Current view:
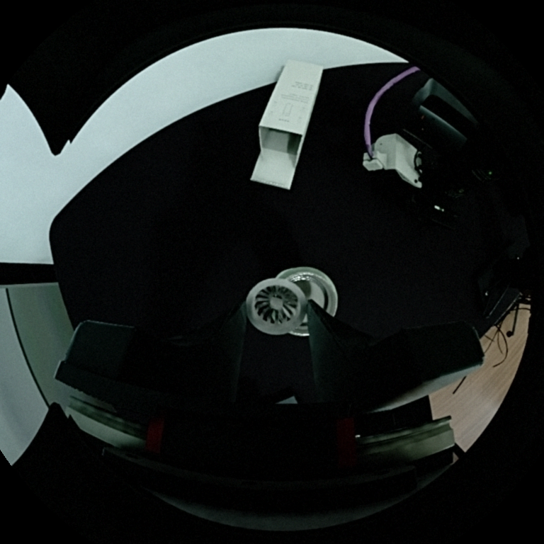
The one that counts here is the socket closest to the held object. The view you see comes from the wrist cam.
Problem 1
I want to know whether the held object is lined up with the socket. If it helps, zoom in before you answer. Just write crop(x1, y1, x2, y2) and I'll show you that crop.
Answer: crop(210, 180, 400, 370)
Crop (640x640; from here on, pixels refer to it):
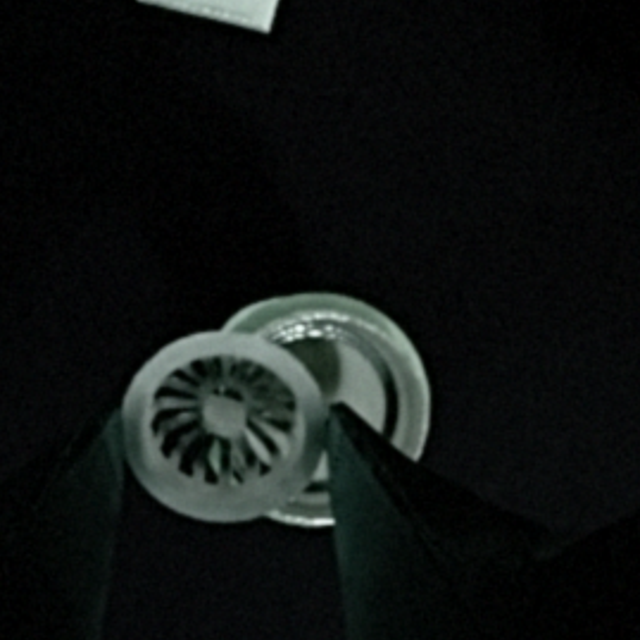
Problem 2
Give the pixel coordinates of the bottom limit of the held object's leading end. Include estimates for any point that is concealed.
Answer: (226, 462)
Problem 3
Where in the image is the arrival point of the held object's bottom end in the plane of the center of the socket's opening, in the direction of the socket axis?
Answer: (225, 397)
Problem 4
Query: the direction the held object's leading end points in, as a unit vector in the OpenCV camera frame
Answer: [0.05, -0.27, 0.96]
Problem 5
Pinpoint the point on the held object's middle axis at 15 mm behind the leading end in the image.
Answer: (223, 429)
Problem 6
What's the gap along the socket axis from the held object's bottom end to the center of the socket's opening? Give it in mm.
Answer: Unclear from nearly end-on: roughly 4 to 23 mm. A side view would help.
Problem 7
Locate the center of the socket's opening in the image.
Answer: (324, 420)
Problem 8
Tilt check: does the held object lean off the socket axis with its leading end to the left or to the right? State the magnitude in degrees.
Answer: Right, 2 degrees
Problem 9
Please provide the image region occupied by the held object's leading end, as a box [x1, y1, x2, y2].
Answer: [157, 335, 294, 462]
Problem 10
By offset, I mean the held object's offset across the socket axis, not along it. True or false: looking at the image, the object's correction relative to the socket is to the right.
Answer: True
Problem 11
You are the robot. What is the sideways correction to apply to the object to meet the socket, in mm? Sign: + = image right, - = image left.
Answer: +23 mm
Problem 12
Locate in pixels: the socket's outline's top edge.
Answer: (325, 318)
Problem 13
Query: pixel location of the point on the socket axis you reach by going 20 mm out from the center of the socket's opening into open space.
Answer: (336, 434)
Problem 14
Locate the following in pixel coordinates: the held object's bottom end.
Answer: (225, 401)
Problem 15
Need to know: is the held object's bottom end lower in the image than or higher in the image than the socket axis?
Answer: Higher
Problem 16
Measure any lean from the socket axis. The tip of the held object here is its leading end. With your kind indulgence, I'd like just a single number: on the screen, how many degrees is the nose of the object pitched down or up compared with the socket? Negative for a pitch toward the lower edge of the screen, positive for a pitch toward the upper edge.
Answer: +16°
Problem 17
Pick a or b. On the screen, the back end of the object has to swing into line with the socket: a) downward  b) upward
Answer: b
